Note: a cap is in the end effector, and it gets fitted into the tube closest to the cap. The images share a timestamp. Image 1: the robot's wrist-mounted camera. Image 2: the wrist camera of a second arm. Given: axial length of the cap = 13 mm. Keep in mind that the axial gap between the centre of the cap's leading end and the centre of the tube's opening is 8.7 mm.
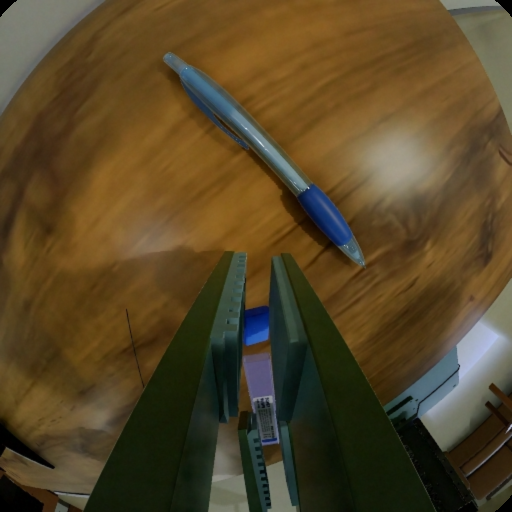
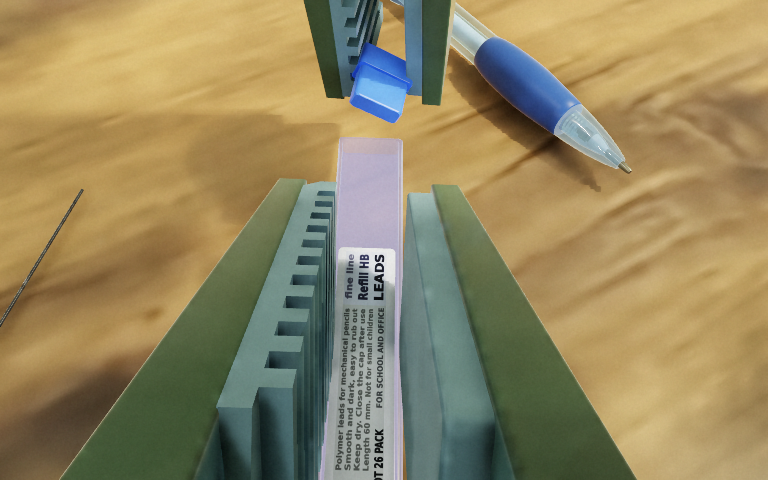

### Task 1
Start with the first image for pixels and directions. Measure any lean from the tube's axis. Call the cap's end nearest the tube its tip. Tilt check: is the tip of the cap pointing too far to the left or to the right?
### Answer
left
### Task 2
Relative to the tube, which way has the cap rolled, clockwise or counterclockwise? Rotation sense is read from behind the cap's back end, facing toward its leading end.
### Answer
Counterclockwise
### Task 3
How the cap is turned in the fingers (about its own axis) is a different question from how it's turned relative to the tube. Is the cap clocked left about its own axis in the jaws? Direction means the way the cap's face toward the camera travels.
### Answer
No
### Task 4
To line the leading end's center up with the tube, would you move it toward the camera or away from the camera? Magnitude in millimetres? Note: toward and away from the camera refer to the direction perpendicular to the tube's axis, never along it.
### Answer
0.1 mm away
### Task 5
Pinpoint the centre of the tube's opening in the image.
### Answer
[256, 357]
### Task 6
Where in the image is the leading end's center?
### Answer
[255, 340]
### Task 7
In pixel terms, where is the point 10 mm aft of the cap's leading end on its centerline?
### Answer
[256, 317]
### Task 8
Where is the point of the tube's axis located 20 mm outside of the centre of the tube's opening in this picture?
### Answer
[249, 314]
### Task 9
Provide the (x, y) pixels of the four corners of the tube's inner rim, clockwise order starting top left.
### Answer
[243, 356], [268, 352], [269, 359], [244, 362]
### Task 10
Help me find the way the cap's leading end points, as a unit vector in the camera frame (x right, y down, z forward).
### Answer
[-0.03, 0.95, 0.30]
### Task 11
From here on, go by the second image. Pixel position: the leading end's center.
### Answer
[375, 109]
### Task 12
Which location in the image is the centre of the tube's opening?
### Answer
[370, 146]
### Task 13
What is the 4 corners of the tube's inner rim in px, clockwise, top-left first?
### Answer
[342, 138], [399, 140], [398, 155], [342, 153]
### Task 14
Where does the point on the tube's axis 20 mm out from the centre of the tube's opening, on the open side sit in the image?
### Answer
[373, 65]
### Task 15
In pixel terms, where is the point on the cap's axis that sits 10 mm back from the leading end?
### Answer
[384, 70]
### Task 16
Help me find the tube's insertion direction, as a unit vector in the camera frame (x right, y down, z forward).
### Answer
[-0.01, 0.84, -0.54]
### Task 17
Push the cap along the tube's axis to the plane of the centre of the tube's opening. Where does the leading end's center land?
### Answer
[374, 146]
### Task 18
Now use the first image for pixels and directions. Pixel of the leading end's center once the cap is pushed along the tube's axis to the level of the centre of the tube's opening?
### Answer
[257, 357]
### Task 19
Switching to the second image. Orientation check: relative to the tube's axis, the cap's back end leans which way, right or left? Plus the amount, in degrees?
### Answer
8 degrees right
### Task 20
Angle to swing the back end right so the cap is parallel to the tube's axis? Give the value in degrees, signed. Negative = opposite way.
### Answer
-8
